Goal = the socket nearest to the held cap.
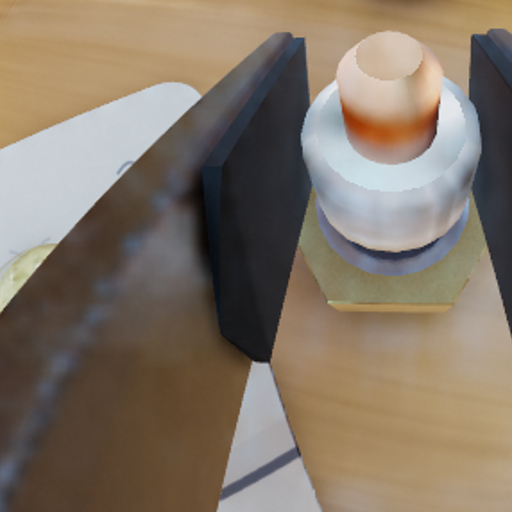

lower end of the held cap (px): [393, 178]
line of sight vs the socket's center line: 17 deg
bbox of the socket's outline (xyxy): [330, 142, 454, 259]
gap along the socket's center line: 31.2 mm
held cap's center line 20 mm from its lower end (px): [391, 121]
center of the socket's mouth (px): [392, 198]
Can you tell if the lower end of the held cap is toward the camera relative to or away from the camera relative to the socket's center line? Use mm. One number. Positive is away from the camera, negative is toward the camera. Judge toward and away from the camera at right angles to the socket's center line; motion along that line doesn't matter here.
-5.2
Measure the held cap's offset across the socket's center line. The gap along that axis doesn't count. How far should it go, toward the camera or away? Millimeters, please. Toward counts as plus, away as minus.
-5.2 mm
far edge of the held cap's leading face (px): [390, 114]
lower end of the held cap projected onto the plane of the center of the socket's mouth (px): [394, 217]
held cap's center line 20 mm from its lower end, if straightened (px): [391, 137]
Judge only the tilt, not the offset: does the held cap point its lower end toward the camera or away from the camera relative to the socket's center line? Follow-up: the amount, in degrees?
toward, 9 deg
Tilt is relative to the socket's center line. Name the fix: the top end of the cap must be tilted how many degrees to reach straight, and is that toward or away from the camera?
9 degrees toward the camera
